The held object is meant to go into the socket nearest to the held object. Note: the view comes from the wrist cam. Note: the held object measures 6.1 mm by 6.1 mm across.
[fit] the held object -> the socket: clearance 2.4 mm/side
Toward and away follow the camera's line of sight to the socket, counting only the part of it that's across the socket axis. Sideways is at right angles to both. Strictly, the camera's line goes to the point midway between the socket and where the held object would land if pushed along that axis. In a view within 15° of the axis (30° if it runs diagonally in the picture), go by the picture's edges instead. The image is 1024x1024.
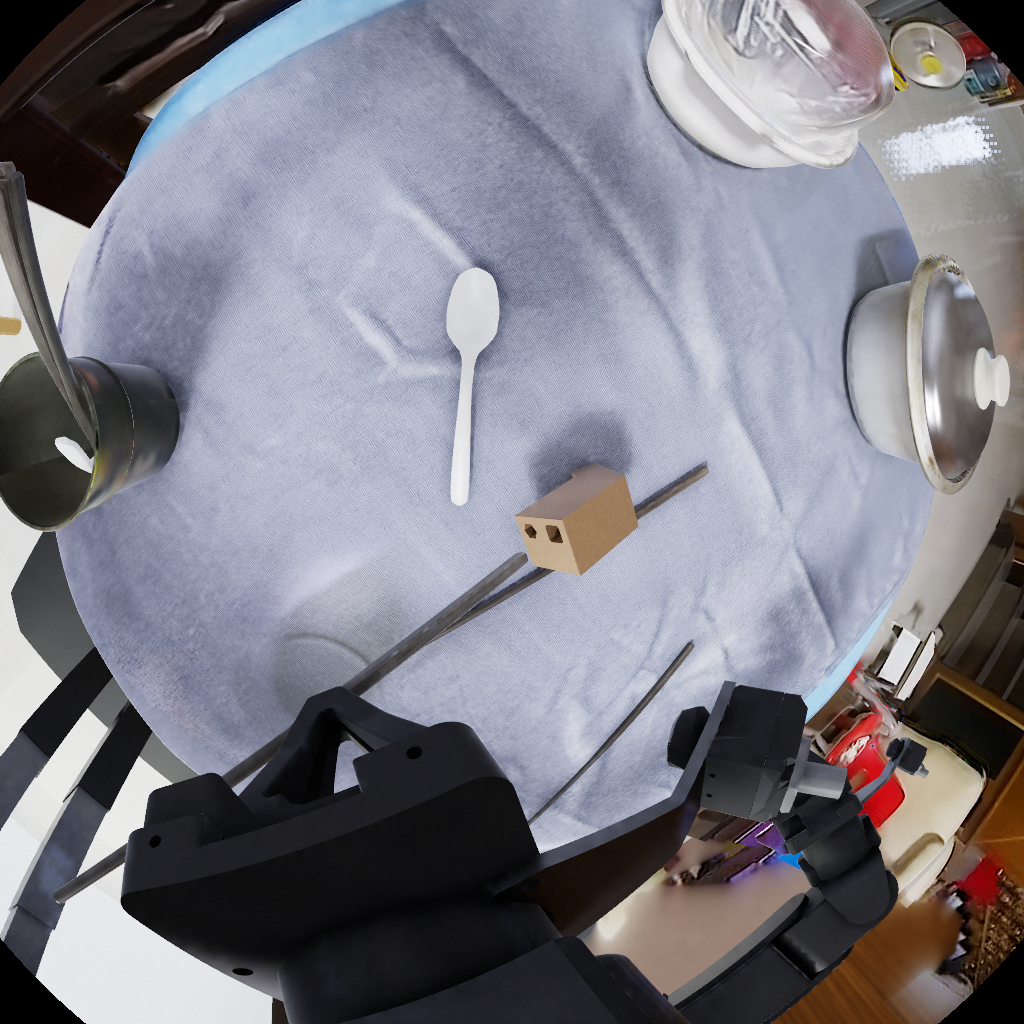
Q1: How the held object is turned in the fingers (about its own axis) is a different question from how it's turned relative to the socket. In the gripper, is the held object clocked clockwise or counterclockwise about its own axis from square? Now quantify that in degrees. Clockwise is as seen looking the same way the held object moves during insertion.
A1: Unclear from this view: probably between 11.0° clockwise and 25.0° counterclockwise. A closer look or another angle would help.
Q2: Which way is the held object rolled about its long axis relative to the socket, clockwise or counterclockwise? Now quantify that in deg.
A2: Hard to tell from this view: somewhere between 8.0° clockwise and 28.0° counterclockwise. A closer look or another angle would help.
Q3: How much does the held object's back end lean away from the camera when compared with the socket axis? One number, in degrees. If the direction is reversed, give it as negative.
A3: -12.3
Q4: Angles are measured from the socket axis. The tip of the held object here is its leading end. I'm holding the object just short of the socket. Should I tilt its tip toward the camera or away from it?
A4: Toward the camera.
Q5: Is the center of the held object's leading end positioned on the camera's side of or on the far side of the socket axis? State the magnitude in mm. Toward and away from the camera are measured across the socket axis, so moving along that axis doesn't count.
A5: Camera's side, 6.6 mm
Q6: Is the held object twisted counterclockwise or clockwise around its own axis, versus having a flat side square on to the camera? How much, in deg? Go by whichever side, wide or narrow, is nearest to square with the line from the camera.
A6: Hard to tell from this view: probably between 33.0° clockwise and 4.0° counterclockwise. I'd look again from closer, or from another side.
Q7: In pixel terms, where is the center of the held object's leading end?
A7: (524, 555)
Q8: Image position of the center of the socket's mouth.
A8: (554, 534)
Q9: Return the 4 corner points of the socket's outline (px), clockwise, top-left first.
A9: (544, 524), (557, 526), (563, 543), (550, 541)
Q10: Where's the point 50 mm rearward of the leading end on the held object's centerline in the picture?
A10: (456, 609)
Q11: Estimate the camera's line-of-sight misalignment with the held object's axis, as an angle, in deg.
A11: 47.4°
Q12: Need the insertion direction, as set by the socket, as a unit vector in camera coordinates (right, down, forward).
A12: [0.72, -0.45, 0.53]
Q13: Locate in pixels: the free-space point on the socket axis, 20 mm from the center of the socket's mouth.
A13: (528, 552)
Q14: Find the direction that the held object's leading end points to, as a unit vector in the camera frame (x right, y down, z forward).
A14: [0.59, -0.40, 0.70]
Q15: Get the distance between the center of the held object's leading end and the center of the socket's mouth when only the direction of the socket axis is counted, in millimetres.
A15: 26.9 mm
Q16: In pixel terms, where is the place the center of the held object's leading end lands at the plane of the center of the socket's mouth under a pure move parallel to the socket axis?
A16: (560, 530)
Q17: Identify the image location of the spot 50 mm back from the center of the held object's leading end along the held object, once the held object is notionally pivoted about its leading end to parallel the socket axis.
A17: (445, 611)
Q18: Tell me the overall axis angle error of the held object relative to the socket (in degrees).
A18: 12.6°
